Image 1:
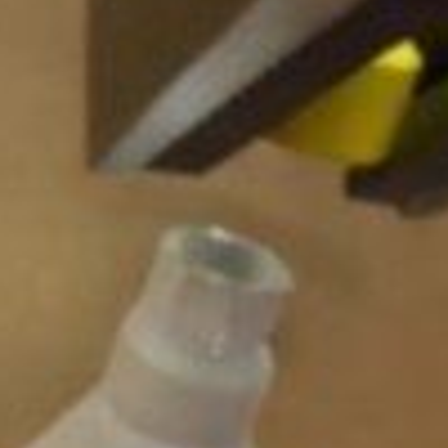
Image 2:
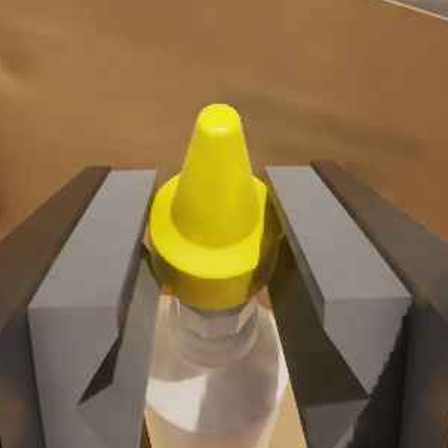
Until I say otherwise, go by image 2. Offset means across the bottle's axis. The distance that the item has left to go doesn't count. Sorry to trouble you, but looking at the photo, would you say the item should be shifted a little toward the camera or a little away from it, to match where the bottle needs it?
away
